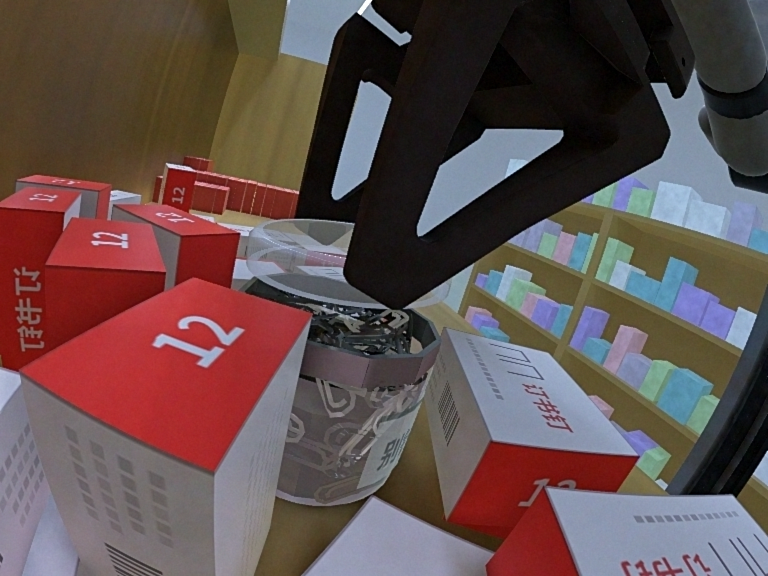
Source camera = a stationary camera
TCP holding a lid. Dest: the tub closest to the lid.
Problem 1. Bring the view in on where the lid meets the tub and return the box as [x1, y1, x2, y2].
[160, 140, 490, 470]
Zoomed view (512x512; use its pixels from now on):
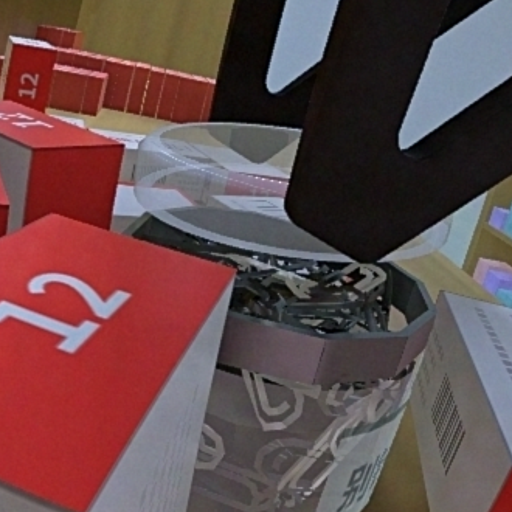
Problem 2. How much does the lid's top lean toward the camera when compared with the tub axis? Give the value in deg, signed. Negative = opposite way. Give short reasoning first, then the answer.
If it were straight, the lid would be seen about 77° from end-on
It's seen about 75° from end-on
Its top leans 77 - 75 = 2° toward the camera, so its leading end points away from the camera
So: 2
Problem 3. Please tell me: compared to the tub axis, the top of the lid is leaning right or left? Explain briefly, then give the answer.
Leading end at (293, 201)
10 mm back along its center line: (301, 146)
If it were straight, that would be at (308, 146)
The difference has a component of 6.1 px left
At about 5.81 px/mm, that's 6.1 / 5.81 = 1.0 mm
Its top leans asin(1.0 / 10) = 6° that way, so its leading end points right
So: Left
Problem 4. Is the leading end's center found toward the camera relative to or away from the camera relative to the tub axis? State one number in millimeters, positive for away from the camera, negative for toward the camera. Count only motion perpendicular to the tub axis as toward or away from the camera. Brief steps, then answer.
Leading end at (293, 201), tub at (283, 259)
Gap along the axis ≈ 5.7 mm
Pushed straight on, it lands at (285, 231)
Its miss has a component of 27.4 px away from the camera
Scale that way ≈ 1.79 px/mm
Offset = 27.4 / 1.79 = 15.3 mm
So: 15.3
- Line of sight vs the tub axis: 71°
